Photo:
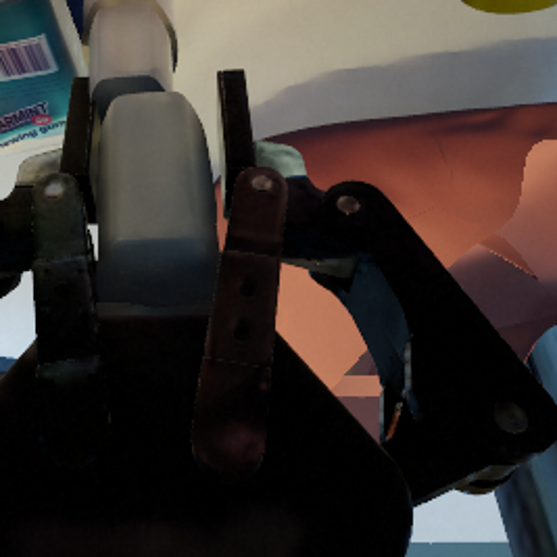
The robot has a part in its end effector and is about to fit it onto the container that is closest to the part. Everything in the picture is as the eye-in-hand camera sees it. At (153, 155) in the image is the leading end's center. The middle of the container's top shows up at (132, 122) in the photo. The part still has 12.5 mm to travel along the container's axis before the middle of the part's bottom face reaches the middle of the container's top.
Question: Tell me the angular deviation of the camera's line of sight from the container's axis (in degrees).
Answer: 54

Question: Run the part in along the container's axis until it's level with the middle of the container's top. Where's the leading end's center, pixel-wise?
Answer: (151, 117)

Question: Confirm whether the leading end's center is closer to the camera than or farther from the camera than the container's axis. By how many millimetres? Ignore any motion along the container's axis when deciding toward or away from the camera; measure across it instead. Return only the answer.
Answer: 2.2 mm closer

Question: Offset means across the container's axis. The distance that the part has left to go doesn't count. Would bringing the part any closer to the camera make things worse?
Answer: Yes

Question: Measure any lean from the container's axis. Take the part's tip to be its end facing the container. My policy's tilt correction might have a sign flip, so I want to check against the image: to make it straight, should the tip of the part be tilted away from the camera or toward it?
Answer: The tip should be tilted toward the camera.

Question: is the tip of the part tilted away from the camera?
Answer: yes
